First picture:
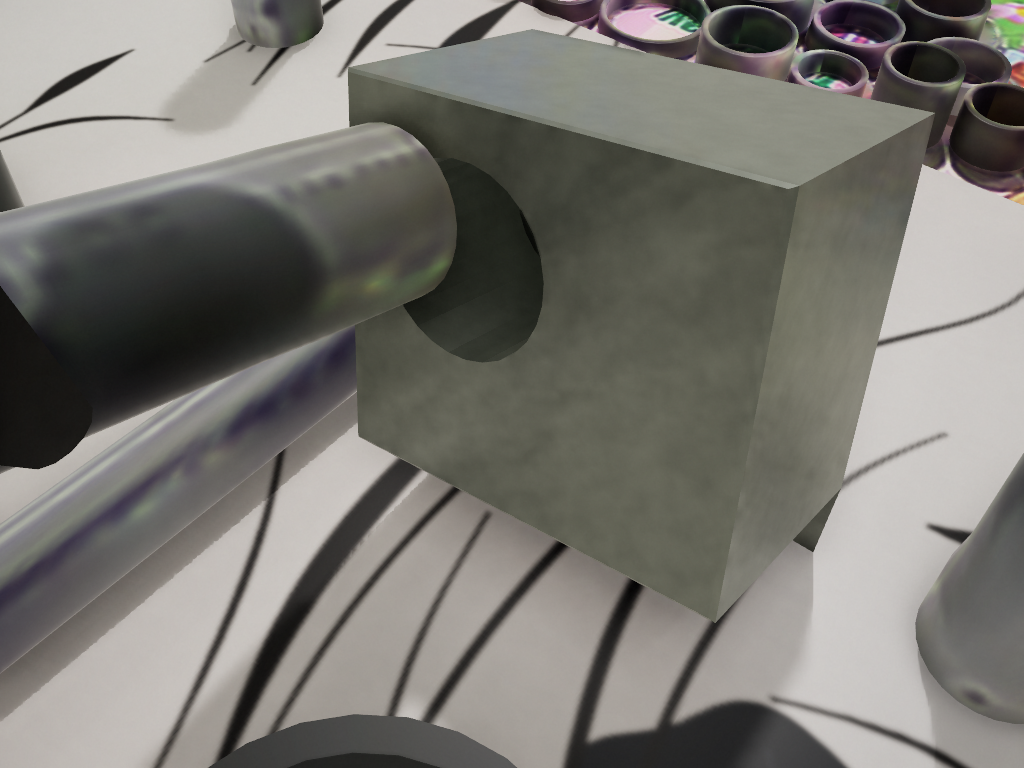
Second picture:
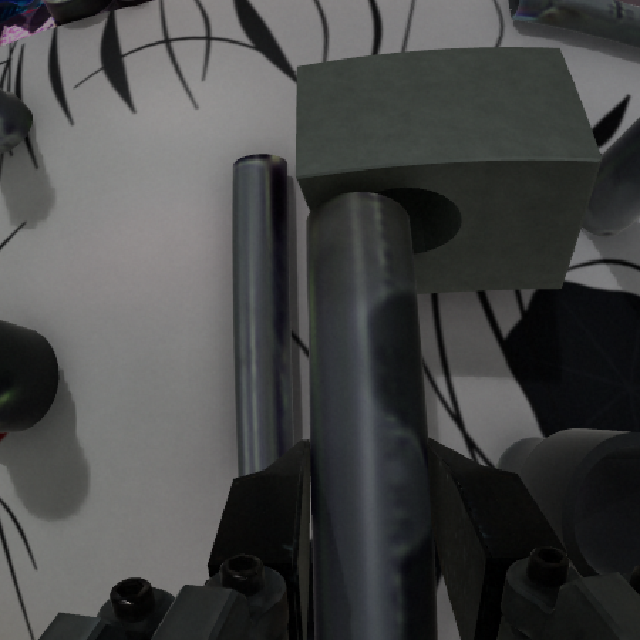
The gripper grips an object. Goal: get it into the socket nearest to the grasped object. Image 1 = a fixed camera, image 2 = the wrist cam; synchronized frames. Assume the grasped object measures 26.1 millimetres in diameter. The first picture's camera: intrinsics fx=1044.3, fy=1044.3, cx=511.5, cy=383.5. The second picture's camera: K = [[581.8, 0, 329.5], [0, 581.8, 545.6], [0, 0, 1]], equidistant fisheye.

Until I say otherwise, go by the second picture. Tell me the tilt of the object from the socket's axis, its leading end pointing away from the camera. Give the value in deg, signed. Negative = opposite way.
1
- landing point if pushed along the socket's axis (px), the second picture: (357,216)
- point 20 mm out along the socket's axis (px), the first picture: (360,305)
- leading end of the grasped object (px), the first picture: (390,212)
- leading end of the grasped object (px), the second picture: (357,223)
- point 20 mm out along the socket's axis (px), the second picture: (408,286)
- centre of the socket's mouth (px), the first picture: (459,263)
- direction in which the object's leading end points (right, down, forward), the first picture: [0.61, -0.35, 0.71]
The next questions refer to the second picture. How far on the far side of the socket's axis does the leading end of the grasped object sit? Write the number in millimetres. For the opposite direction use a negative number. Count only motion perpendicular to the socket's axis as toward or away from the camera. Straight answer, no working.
-5
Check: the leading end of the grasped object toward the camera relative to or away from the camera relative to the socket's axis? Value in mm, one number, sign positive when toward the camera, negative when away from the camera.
5
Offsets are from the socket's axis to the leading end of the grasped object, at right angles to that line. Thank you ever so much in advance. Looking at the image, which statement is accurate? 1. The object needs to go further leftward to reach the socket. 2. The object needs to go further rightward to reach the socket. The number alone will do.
2
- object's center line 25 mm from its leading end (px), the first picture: (257,256)
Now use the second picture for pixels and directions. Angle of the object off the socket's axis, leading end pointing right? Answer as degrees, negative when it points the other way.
0
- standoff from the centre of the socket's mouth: 3 mm
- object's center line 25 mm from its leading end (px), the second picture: (362,305)
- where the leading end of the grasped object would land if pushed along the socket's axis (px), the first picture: (403,207)
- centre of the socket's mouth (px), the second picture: (403,223)
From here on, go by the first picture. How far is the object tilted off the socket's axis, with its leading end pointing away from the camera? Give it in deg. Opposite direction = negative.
1
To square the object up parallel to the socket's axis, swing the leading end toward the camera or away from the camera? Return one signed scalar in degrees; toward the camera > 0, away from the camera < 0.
1
